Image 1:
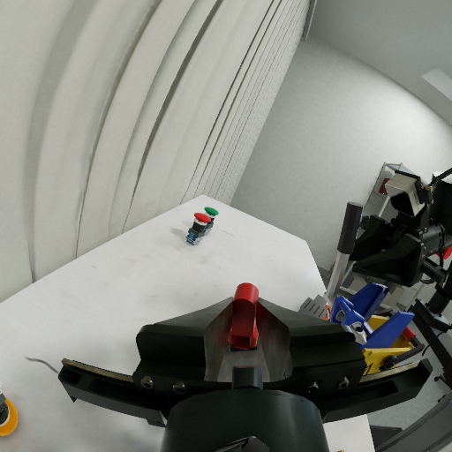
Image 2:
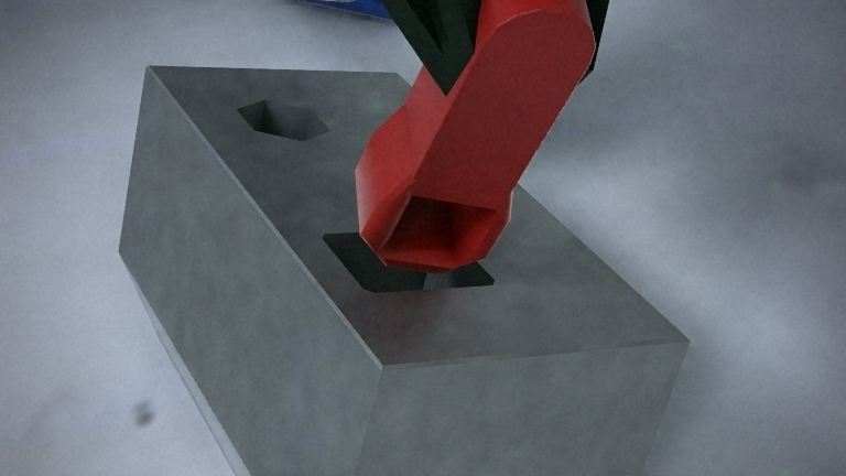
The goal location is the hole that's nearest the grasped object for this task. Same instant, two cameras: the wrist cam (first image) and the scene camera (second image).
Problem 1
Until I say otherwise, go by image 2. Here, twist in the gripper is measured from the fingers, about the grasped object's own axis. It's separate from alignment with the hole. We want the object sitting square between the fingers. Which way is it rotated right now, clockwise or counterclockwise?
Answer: Right now it's rotated clockwise, by 11.3°.

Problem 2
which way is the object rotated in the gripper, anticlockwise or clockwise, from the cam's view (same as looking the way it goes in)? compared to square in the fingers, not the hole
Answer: clockwise

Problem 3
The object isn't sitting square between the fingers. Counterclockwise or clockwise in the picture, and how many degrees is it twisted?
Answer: Clockwise, 11.3°

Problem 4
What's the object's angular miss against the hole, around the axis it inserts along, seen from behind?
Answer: 16.3 degrees clockwise

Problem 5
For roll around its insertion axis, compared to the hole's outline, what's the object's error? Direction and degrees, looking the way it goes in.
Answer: Clockwise 16.3°

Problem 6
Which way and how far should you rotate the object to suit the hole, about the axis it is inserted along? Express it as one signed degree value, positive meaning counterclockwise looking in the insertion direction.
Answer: +16.3°

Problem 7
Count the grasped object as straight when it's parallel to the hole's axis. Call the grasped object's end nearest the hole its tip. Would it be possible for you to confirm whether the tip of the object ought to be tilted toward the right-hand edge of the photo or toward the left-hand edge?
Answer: It ought to be tilted toward the right-hand edge.

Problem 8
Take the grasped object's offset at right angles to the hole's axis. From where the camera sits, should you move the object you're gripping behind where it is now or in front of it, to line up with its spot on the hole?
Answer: In front

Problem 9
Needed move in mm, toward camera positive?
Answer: 1.8 mm

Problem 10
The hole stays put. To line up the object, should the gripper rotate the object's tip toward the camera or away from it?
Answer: Rotate the tip 20.4° toward the camera.

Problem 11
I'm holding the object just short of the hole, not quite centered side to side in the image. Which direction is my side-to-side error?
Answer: Leftward.

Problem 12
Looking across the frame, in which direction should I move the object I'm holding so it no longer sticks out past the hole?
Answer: To the right.
